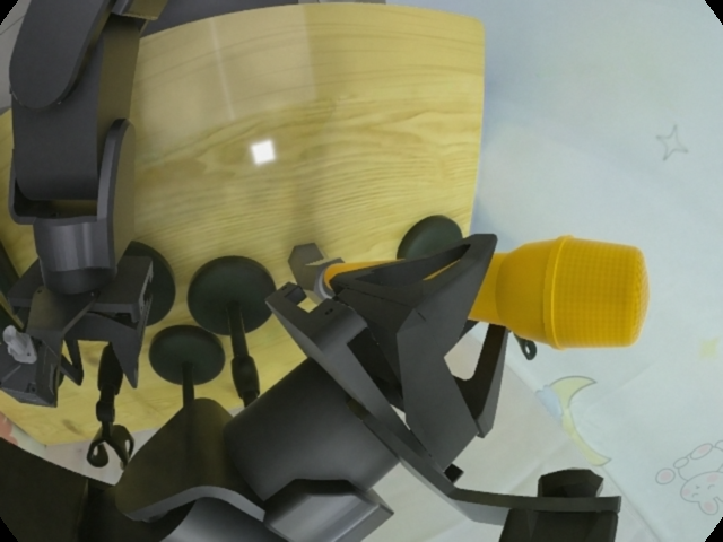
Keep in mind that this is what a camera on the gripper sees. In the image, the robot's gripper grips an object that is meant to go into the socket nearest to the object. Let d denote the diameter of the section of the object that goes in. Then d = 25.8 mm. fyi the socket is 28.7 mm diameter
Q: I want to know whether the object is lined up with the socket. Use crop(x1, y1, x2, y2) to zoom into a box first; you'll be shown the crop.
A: crop(280, 220, 400, 340)
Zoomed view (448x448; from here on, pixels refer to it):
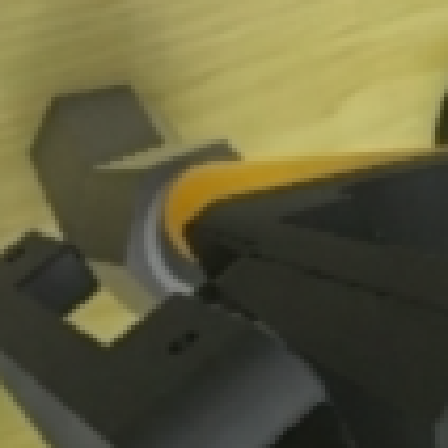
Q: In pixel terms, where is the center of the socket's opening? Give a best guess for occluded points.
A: (208, 234)
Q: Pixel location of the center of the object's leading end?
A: (206, 213)
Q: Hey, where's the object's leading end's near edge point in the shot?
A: (163, 209)
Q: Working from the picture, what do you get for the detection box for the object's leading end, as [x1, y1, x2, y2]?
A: [162, 165, 248, 261]
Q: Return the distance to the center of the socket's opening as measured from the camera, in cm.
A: 28.8 cm
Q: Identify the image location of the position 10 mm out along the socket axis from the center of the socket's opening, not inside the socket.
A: (226, 236)
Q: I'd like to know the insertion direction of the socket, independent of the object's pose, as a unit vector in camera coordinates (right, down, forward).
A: [-0.53, -0.01, 0.85]
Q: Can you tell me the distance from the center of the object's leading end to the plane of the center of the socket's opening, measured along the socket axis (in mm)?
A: 11.0
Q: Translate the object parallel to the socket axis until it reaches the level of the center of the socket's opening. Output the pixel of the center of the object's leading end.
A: (186, 212)
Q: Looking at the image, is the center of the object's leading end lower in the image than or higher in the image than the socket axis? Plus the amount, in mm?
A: 5.2 mm higher
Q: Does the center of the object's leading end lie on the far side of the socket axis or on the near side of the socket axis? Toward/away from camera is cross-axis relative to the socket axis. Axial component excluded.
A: near side
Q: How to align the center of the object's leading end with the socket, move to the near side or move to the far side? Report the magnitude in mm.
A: 6.5 mm to the far side
